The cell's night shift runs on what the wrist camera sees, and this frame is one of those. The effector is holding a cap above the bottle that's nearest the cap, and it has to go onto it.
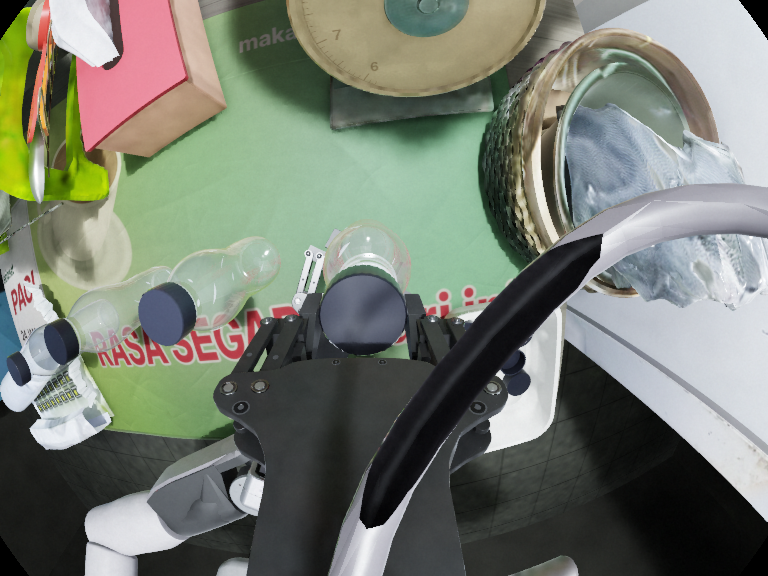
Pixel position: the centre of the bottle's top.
(367, 292)
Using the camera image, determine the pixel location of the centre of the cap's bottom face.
(363, 304)
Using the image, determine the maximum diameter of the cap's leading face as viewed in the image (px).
80
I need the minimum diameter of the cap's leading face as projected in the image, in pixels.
76
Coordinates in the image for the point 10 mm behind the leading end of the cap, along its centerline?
(363, 311)
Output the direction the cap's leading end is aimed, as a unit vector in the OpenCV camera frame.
[-0.05, -0.27, 0.96]
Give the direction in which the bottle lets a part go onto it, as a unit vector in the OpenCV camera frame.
[-0.05, -0.26, 0.97]
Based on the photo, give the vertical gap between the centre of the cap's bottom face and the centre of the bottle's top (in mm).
15.7
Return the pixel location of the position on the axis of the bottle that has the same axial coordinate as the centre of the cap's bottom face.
(367, 300)
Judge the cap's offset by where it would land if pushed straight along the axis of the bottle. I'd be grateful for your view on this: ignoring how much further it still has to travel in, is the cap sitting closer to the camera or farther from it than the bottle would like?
farther
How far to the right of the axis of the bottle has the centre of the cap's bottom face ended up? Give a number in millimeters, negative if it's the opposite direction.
-1.8
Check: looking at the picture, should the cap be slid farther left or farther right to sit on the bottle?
Farther right
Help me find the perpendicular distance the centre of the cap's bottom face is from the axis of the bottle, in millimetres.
2.5
